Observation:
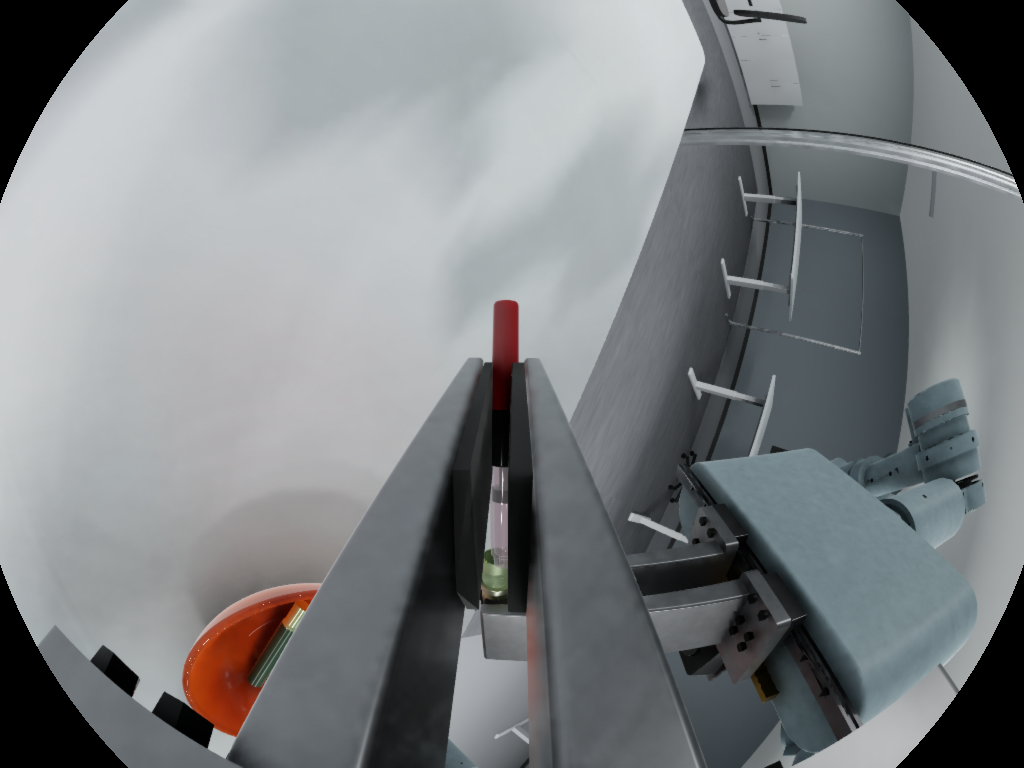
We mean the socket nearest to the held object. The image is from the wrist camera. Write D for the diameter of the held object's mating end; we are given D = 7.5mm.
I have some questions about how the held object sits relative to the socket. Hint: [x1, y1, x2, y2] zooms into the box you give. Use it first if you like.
[400, 460, 590, 650]
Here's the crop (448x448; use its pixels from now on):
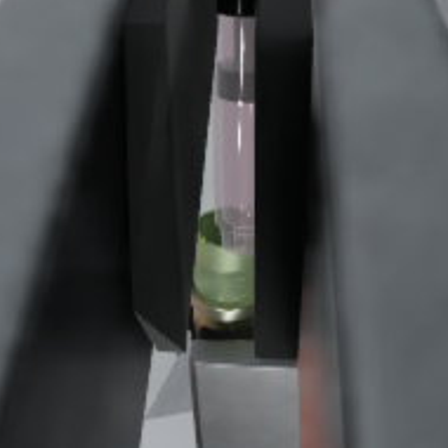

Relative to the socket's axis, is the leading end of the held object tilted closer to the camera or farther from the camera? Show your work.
If it were straight, the held object would be seen about 44° from end-on
It's seen about 61° from end-on
Its back end leans 61 - 44 = 17° farther from the camera, so its leading end points closer to the camera
Answer: Closer

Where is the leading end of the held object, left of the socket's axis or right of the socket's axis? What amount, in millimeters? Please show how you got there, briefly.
Leading end at (245, 245), socket at (227, 226)
Gap along the axis ≈ 3.5 mm
Pushed straight in, it lands at (245, 264)
Its miss has a component of 17.6 px right
Scale that way ≈ 8.11 px/mm
Offset = 17.6 / 8.11 = 2.2 mm
Answer: Right, 2.2 mm

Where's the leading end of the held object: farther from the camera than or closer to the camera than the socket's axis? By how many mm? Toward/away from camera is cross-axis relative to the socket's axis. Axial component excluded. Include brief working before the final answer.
Leading end at (245, 245), socket at (227, 226)
Gap along the axis ≈ 3.5 mm
Pushed straight in, it lands at (245, 264)
Its miss has a component of 37.9 px closer to the camera
Scale that way ≈ 5.57 px/mm
Offset = 37.9 / 5.57 = 6.8 mm
Answer: Closer, 6.8 mm

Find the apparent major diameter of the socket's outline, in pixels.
56 px

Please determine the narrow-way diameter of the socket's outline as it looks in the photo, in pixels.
38 px

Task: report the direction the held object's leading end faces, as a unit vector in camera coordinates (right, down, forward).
[-0.01, 1.00, 0.03]

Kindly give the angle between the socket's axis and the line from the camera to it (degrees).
46°

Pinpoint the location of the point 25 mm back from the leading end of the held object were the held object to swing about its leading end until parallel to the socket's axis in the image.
(246, 76)
